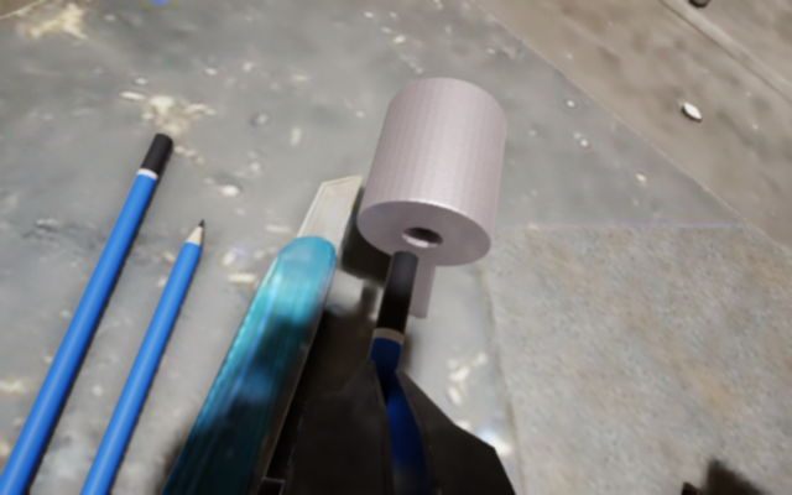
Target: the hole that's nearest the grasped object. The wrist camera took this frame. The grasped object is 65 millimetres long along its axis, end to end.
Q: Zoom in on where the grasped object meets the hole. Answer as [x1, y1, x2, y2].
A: [320, 170, 510, 360]
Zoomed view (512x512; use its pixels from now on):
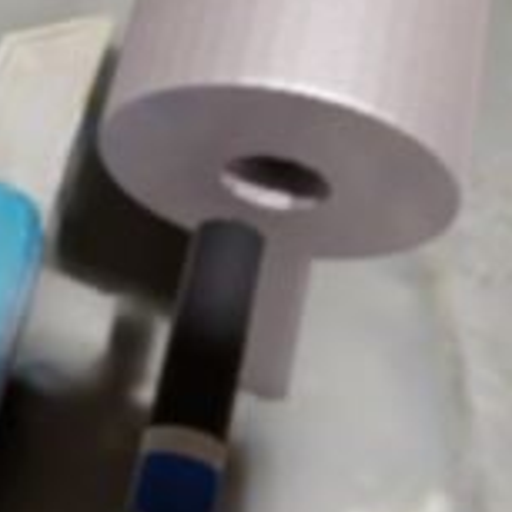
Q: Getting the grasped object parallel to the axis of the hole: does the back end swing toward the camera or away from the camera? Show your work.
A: Leading end at (232, 227)
20 mm back along its center line: (193, 407)
If it were straight, that would be at (191, 416)
The difference has a component of 7.1 px toward the camera
At about 2.67 px/mm, that's 7.1 / 2.67 = 2.7 mm
Its back end leans asin(2.7 / 20) = 8° that way, so its leading end points away from the camera
Answer: Away
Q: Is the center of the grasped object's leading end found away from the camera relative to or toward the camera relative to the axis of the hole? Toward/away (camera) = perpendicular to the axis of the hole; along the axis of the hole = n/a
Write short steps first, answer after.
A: Leading end at (232, 227), hole at (275, 183)
Gap along the axis ≈ 2.6 mm
Pushed straight in, it lands at (237, 204)
Its miss has a component of 28.3 px away from the camera
Scale that way ≈ 4.33 px/mm
Offset = 28.3 / 4.33 = 6.5 mm
Answer: Away
